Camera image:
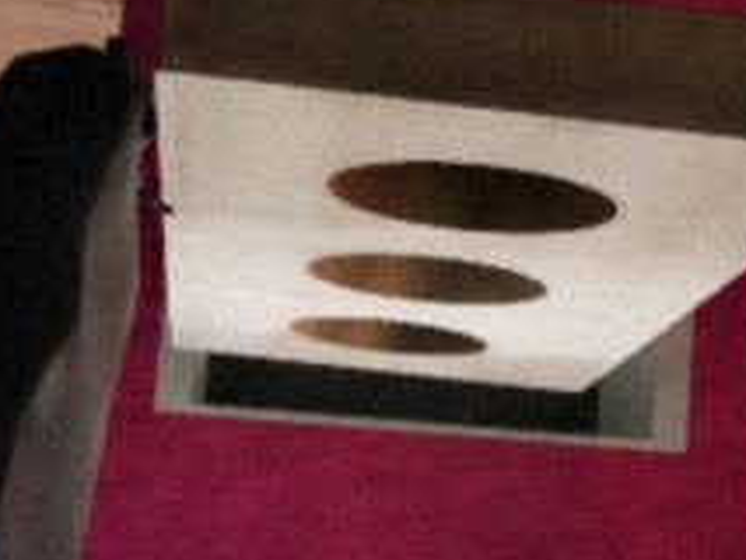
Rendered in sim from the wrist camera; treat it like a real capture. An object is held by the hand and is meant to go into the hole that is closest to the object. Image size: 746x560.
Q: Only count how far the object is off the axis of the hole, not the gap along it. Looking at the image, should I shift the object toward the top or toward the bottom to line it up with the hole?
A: Shift it toward the bottom of the image.
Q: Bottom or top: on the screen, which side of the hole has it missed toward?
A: top
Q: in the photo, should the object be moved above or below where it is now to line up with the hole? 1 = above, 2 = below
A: 2
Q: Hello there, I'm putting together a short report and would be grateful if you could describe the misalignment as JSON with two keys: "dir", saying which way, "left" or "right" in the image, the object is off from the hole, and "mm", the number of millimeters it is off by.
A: {"dir": "left", "mm": 3.4}
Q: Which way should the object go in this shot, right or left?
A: It should go right.
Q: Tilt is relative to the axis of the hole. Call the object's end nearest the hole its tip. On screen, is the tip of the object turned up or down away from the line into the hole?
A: down
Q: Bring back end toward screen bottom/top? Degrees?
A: Toward screen bottom, 5°
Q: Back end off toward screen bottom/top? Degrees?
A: Toward screen top, 5°
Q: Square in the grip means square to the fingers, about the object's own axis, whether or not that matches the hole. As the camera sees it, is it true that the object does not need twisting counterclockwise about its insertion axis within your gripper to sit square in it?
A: No
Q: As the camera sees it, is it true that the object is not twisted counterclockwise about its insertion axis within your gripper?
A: Yes
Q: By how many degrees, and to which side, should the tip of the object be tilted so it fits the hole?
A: 2° to the right
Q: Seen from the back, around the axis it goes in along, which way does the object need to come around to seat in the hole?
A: Counterclockwise
